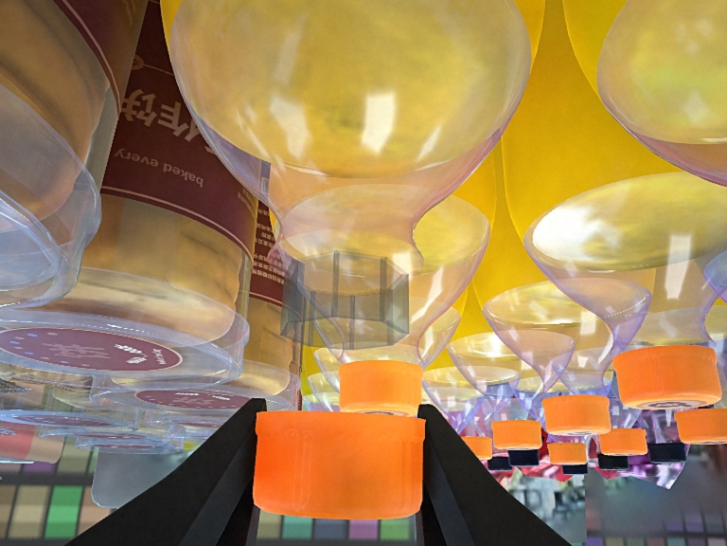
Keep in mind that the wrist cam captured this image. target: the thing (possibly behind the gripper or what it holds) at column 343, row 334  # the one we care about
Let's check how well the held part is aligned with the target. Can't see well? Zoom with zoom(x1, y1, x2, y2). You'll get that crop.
zoom(210, 240, 500, 530)
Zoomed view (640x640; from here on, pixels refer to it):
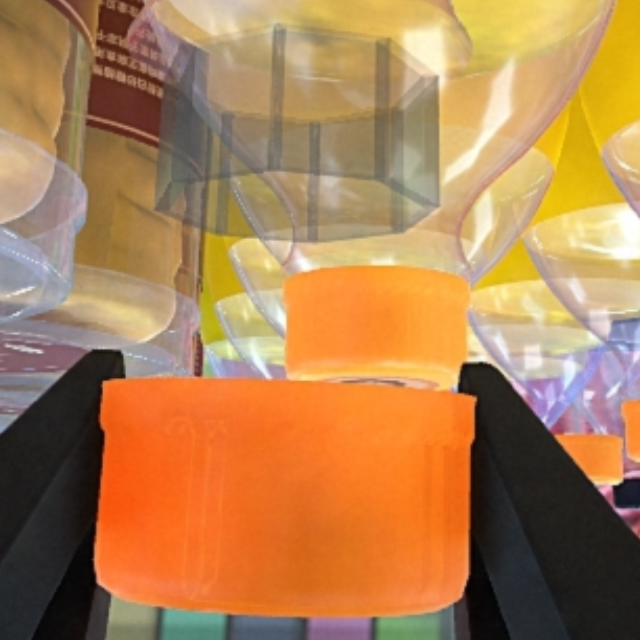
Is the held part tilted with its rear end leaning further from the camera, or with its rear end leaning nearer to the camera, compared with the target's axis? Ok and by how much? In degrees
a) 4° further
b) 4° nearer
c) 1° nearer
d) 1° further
a
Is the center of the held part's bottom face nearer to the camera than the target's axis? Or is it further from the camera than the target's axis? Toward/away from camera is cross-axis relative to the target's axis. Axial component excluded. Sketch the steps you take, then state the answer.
Leading end at (290, 392), target at (295, 208)
Gap along the axis ≈ 16.6 mm
Pushed straight on, it lands at (296, 202)
Its miss has a component of 6.2 px nearer to the camera
Scale that way ≈ 2.98 px/mm
Offset = 6.2 / 2.98 = 2.1 mm
Answer: Nearer
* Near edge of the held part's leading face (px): (290, 379)
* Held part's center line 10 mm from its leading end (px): (284, 517)
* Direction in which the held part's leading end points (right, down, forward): [0.04, -0.95, 0.30]
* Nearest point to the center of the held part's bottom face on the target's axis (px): (289, 395)
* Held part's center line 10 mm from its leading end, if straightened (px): (286, 517)
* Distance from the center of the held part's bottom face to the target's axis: 2.1 mm
